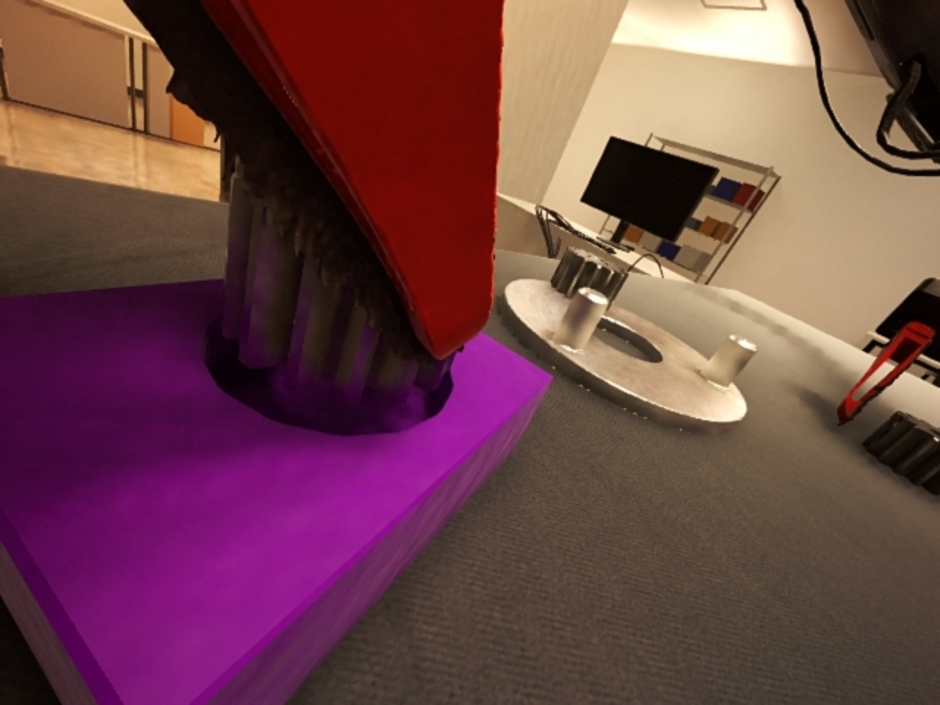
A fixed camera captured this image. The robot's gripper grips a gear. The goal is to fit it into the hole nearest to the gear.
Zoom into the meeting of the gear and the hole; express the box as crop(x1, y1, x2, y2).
crop(120, 90, 630, 600)
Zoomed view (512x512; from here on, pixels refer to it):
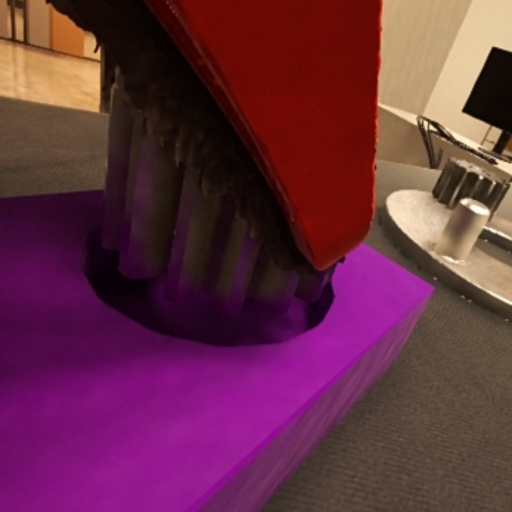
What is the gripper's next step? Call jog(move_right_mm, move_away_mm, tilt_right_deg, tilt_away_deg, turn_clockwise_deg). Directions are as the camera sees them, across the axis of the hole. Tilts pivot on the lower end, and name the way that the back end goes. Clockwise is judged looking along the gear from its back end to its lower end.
jog(-0.2, -2.2, 0, 0, 0)
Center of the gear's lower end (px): (228, 246)
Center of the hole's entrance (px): (223, 262)
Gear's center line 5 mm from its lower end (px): (233, 224)
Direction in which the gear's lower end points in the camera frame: [-0.35, 0.82, 0.45]
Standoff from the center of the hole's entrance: 2 mm
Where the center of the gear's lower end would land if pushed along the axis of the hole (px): (225, 257)
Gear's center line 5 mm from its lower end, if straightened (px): (233, 224)
